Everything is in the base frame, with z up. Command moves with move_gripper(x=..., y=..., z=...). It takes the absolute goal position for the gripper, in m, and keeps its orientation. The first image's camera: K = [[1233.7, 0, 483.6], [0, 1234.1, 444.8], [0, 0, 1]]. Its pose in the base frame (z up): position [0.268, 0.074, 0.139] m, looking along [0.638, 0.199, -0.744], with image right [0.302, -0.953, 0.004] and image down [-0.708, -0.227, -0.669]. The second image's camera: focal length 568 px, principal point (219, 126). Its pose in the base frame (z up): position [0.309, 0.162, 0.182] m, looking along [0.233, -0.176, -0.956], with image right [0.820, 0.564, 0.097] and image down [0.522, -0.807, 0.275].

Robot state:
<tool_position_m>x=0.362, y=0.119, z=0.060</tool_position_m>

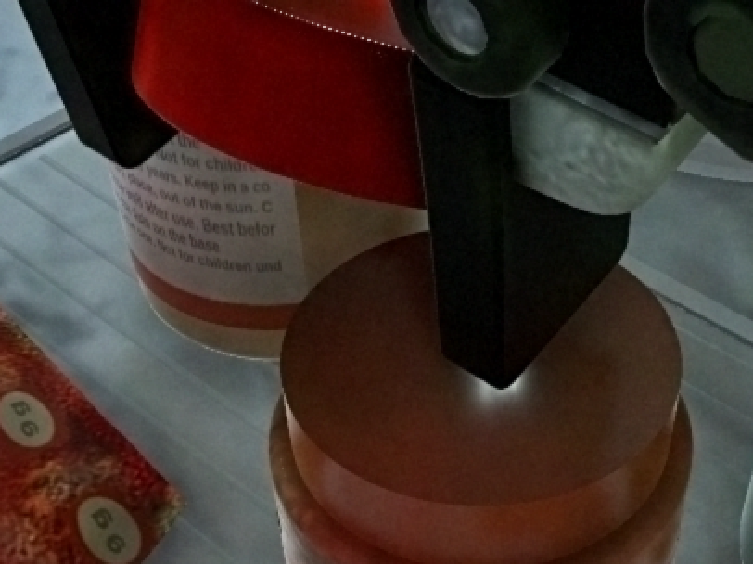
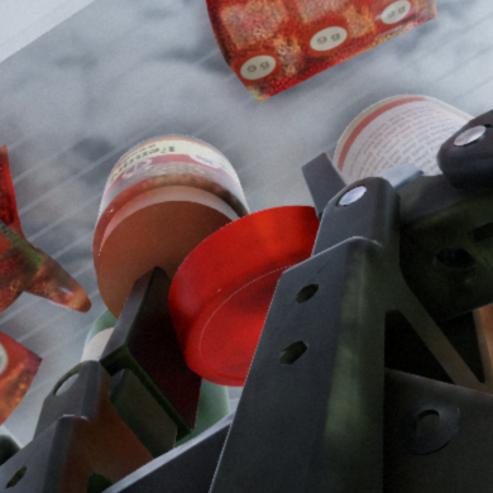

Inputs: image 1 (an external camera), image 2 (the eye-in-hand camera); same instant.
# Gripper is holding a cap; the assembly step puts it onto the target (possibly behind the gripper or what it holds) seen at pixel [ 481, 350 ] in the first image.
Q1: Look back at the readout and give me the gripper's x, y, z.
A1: x=0.362, y=0.119, z=0.060
